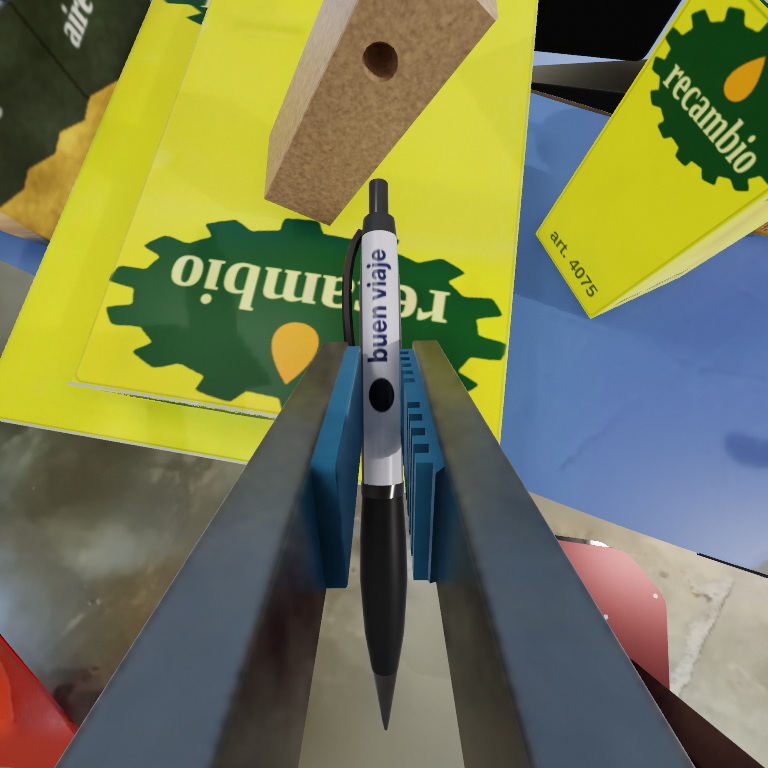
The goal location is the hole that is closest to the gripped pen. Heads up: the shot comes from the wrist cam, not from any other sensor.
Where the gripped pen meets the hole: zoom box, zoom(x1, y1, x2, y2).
zoom(180, 0, 580, 400)
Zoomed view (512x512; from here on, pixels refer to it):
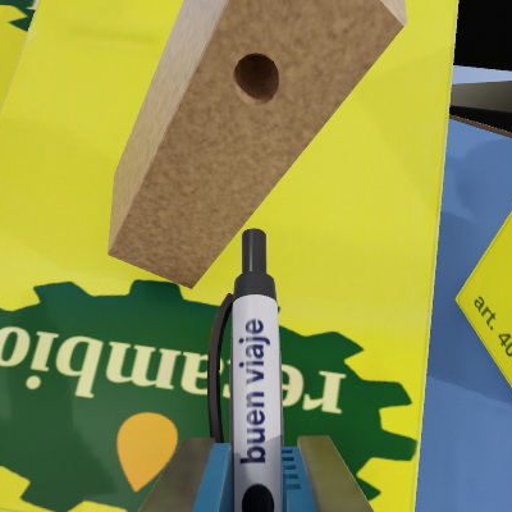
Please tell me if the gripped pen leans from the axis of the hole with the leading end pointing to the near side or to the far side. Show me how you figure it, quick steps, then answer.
If it were straight, the gripped pen would be seen about 47° from end-on
It's seen about 56° from end-on
Its back end leans 56 - 47 = 9° to the far side, so its leading end points to the near side
Final answer: Near side
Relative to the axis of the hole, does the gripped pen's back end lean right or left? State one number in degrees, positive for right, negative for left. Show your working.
Leading end at [253, 236]
50 mm back along its center line: [257, 476]
If it were straight, that would be at [253, 469]
The difference has a component of 3.8 px right
At about 5.26 px/mm, that's 3.8 / 5.26 = 0.7 mm
Its back end leans asin(0.7 / 50) = 1° that way, so its leading end points left
Final answer: 1
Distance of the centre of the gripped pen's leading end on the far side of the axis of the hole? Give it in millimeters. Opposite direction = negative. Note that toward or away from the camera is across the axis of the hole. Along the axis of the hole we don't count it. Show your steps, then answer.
Leading end at [253, 236], hole at [256, 80]
Gap along the axis ≈ 28.8 mm
Pushed straight in, it lands at [254, 125]
Its miss has a component of 44.7 px to the far side
Scale that way ≈ 5.07 px/mm
Offset = 44.7 / 5.07 = 8.8 mm
Final answer: 8.8
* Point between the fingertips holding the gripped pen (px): [257, 493]
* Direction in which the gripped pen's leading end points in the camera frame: [-0.01, -1.00, 0.08]
